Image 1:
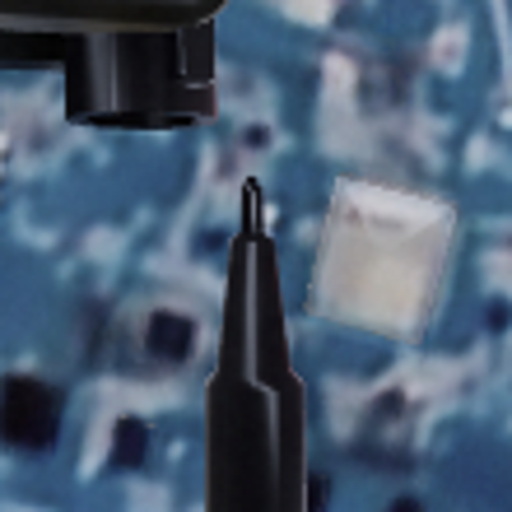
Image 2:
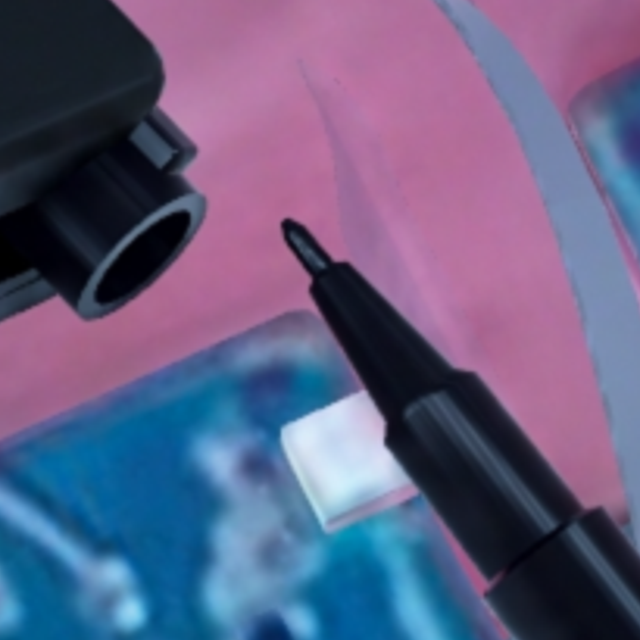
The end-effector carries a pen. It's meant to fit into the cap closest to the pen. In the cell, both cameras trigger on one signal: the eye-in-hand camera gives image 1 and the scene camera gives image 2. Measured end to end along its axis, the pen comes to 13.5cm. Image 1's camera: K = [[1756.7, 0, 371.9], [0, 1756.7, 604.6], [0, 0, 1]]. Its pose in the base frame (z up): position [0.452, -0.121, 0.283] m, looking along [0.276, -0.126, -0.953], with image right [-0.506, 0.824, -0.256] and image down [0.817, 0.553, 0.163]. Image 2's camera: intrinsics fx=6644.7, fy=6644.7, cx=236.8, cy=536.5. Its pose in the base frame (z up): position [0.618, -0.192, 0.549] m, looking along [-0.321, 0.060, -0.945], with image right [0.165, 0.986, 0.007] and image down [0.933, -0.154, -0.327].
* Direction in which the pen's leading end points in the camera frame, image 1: [0.01, -0.94, -0.33]
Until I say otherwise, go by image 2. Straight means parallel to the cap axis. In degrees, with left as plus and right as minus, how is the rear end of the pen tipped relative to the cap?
+6°
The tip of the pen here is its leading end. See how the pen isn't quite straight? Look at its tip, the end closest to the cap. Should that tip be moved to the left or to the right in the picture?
Left
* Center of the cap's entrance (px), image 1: (142, 119)
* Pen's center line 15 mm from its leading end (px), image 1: (254, 383)
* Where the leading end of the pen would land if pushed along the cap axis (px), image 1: (251, 116)
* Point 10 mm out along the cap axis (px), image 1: (143, 260)
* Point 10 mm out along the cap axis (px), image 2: (246, 367)
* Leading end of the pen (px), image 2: (284, 220)
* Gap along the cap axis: 4.1 mm
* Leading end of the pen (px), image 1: (251, 175)
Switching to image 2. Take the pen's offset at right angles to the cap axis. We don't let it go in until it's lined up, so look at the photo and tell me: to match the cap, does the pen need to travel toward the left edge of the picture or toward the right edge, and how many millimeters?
Toward the left edge, 8.1 mm
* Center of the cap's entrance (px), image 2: (141, 256)
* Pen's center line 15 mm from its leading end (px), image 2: (430, 408)
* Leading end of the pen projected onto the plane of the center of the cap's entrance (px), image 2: (241, 175)
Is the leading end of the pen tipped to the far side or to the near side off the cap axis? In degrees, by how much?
10° to the near side
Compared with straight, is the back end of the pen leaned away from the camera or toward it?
Away from the camera
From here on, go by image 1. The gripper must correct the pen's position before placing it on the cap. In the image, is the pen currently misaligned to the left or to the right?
To the right
